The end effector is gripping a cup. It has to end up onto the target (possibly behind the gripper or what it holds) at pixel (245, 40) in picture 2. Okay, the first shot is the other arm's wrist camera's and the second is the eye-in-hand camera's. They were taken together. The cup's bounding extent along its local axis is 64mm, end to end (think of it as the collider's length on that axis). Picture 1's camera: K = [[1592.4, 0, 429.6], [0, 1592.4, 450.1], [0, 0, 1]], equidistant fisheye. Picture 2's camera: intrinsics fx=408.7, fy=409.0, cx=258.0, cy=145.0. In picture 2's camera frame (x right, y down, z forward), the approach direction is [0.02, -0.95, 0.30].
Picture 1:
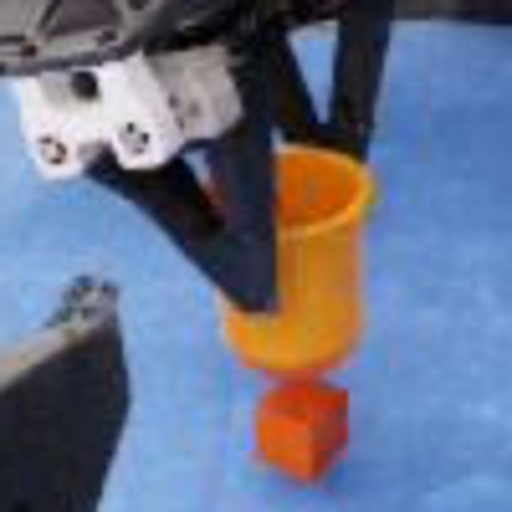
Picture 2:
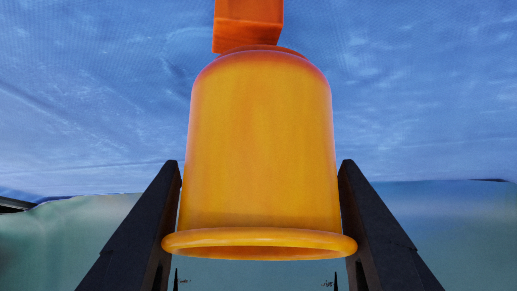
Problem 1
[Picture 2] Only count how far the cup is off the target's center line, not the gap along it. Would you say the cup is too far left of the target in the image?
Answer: No

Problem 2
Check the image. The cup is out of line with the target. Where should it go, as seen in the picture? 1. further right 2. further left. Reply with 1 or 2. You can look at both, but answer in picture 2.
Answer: 2

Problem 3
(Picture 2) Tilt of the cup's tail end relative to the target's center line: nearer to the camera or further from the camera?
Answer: nearer

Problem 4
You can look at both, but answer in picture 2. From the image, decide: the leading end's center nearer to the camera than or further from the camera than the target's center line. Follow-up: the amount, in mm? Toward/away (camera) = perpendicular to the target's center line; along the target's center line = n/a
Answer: 4.6 mm nearer
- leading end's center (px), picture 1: (294,347)
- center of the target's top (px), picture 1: (299,397)
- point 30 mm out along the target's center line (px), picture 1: (296,328)
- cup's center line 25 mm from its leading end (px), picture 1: (289,287)
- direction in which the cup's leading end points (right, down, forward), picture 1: [0.01, 0.77, 0.64]
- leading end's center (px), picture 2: (261,73)
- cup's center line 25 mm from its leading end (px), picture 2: (260,137)
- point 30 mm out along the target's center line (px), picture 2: (242,112)
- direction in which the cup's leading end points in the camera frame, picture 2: [0.02, -0.94, 0.33]
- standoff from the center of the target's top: 16.2 mm
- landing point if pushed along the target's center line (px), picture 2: (262,34)
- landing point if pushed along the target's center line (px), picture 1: (296,383)
